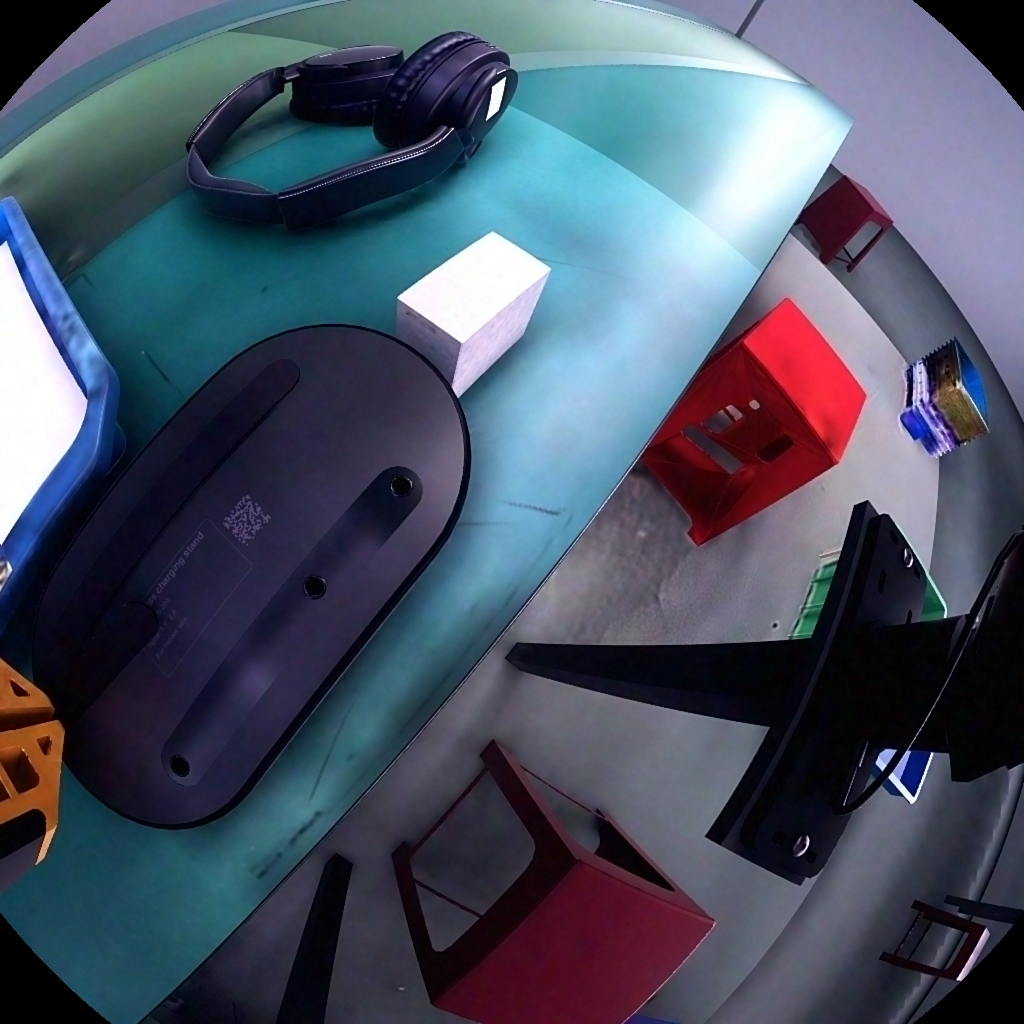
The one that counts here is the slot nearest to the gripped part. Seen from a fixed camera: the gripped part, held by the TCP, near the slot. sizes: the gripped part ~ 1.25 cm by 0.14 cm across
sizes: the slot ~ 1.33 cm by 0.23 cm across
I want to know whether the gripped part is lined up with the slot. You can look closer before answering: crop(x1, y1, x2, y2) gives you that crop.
crop(50, 190, 630, 770)
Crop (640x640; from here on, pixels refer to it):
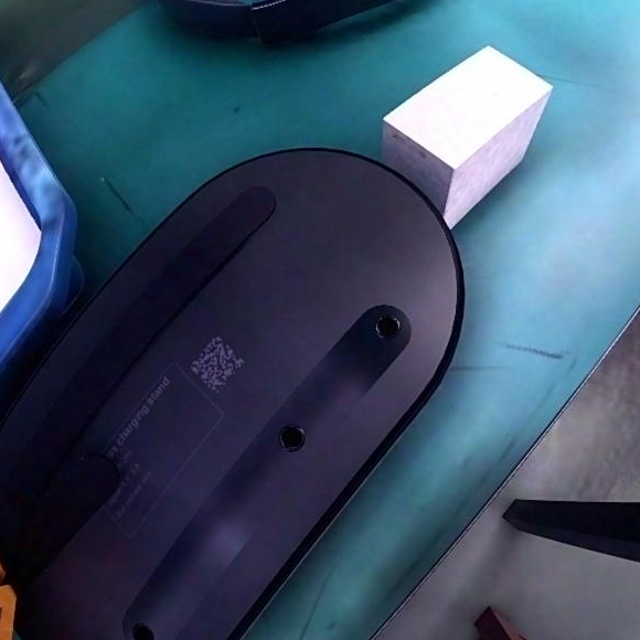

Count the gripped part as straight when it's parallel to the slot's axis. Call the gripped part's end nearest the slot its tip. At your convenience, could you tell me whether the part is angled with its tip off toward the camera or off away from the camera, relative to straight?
Toward

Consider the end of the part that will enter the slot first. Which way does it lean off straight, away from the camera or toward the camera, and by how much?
Toward the camera, 3.8°

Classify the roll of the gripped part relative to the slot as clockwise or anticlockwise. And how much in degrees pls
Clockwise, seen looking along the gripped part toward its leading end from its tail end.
Clockwise, 28.2 degrees

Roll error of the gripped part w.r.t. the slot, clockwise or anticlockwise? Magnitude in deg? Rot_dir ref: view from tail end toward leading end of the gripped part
Clockwise, 28.2 degrees

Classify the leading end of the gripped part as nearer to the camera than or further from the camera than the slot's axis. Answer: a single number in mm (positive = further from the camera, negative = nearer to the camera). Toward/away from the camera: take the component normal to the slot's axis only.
-0.3

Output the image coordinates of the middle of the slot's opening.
(409,145)

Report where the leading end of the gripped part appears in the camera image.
(112,463)

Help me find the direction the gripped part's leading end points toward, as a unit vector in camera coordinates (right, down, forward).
[0.70, -0.62, 0.36]

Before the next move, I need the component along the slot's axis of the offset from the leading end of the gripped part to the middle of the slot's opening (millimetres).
115.9 mm

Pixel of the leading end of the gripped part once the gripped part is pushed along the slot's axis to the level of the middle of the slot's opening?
(410,146)
